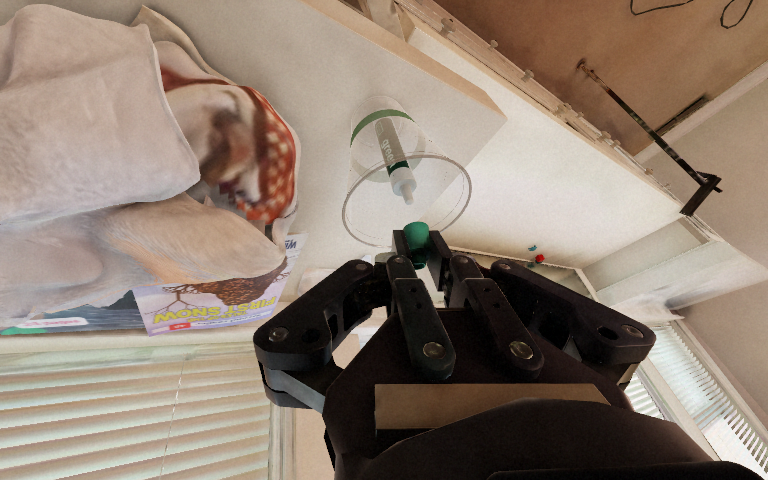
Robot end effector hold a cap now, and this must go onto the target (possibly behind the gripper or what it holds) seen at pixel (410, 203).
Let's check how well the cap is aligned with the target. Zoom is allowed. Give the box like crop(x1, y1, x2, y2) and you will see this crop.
crop(380, 190, 480, 290)
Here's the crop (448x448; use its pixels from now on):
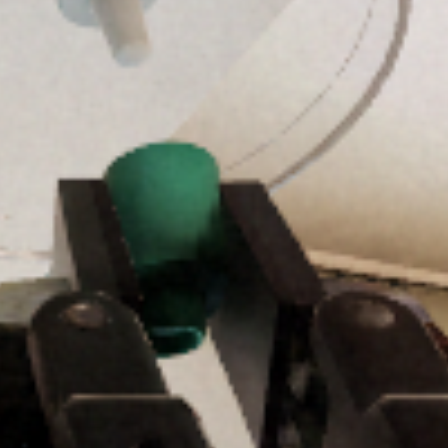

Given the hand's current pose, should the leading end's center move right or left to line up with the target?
Right

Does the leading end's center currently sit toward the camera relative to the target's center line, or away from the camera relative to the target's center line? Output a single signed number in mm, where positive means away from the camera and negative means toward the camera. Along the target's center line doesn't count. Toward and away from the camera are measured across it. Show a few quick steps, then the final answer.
Leading end at (159, 173), target at (135, 61)
Gap along the axis ≈ 19.1 mm
Pushed straight on, it lands at (126, 77)
Its miss has a component of 12.3 px away from the camera
Scale that way ≈ 4.16 px/mm
Offset = 12.3 / 4.16 = 3.0 mm
Answer: 3.0

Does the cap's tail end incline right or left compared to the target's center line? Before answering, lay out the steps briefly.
Leading end at (159, 173)
20 mm back along its center line: (165, 293)
If it were straight, that would be at (198, 287)
The difference has a component of 32.8 px left
At about 7.33 px/mm, that's 32.8 / 7.33 = 4.5 mm
Its tail end leans asin(4.5 / 20) = 13° that way, so its leading end points right
Answer: Left

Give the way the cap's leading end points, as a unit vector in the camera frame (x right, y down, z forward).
[0.02, -0.85, 0.53]

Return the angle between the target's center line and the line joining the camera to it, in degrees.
50 degrees
